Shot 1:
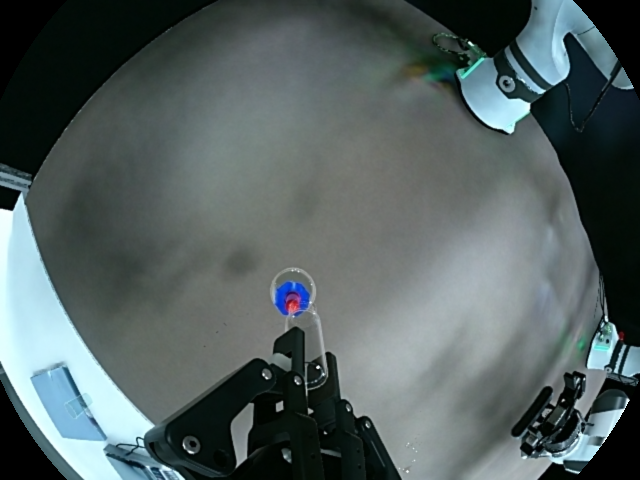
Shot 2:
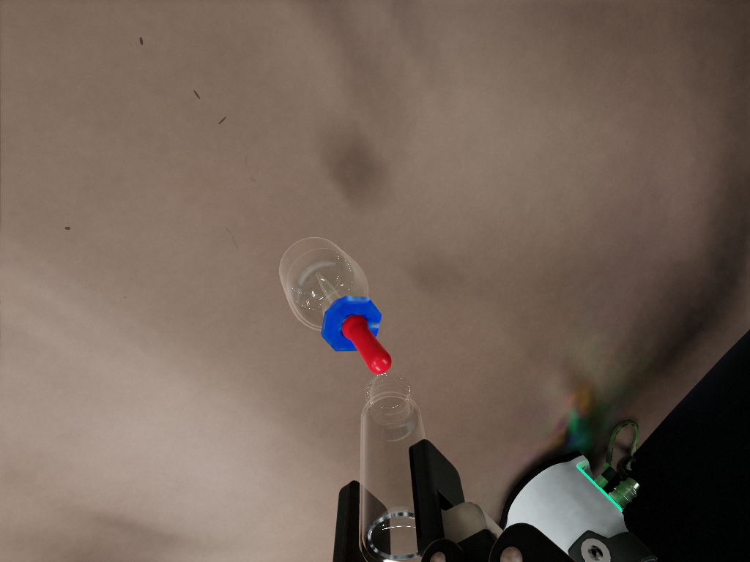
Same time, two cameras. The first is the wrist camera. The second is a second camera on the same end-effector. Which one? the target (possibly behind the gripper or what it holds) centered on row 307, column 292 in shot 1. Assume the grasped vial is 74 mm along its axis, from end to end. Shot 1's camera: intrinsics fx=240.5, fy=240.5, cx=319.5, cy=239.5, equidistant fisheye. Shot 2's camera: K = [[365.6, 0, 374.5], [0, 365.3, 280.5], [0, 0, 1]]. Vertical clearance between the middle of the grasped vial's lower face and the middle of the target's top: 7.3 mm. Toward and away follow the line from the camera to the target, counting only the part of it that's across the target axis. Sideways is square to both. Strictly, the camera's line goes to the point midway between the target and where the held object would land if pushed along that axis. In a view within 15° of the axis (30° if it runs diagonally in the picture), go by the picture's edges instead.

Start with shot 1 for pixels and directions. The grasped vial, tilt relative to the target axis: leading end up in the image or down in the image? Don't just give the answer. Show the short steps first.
Leading end at [302, 309]
50 mm back along its center line: [304, 350]
If it were straight, that would be at [304, 326]
The difference has a component of 25.7 px down in the image
At about 1.41 px/mm, that's 25.7 / 1.41 = 18.2 mm
Its rear end leans asin(18.2 / 50) = 21° that way, so its leading end points up in the image
Final answer: up

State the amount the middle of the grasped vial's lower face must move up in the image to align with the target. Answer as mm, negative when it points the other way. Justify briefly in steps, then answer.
Leading end at [302, 309], target at [292, 307]
Gap along the axis ≈ 7.3 mm
Pushed straight on, it lands at [302, 307]
Its miss has a component of 0.4 px up in the image
Scale that way ≈ 1.12 px/mm
Offset = 0.4 / 1.12 = 0.4 mm
Final answer: -0.4
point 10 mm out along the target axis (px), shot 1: [291, 310]
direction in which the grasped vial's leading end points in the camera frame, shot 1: [-0.08, -0.31, 0.95]
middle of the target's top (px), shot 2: [383, 367]
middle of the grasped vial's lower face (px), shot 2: [388, 391]
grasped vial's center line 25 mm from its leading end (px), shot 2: [391, 428]
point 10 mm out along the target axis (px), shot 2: [391, 379]
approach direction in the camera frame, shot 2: [-0.38, -0.37, 0.84]
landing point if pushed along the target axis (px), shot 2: [382, 382]
